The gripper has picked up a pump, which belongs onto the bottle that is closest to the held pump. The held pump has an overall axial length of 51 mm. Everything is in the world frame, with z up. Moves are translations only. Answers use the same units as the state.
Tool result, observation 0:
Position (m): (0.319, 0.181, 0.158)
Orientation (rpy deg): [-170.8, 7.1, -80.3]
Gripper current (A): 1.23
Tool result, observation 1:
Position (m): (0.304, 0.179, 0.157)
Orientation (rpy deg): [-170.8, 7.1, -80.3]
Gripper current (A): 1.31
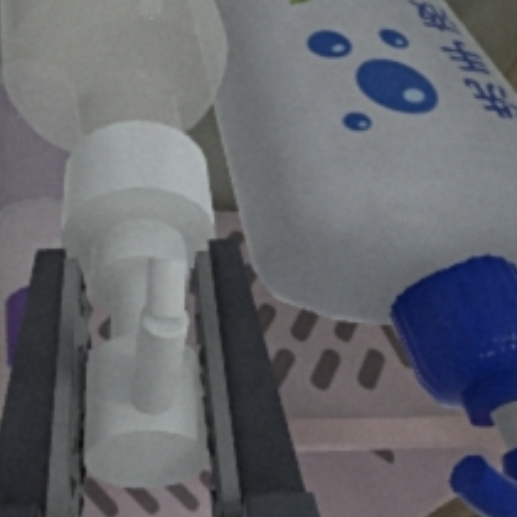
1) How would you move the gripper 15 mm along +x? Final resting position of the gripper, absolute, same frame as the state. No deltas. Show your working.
Now at (0.304, 0.179, 0.157)
Move by (0.015, 0.000, 0.000)
x: 0.304 + 0.015 = 0.319
y: 0.179 + 0.000 = 0.179
z: 0.157 + 0.000 = 0.157
Final answer: (0.319, 0.179, 0.157)

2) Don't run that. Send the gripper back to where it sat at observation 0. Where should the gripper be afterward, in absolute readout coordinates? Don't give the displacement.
(0.319, 0.181, 0.158)

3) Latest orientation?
[-170.8, 7.1, -80.3]
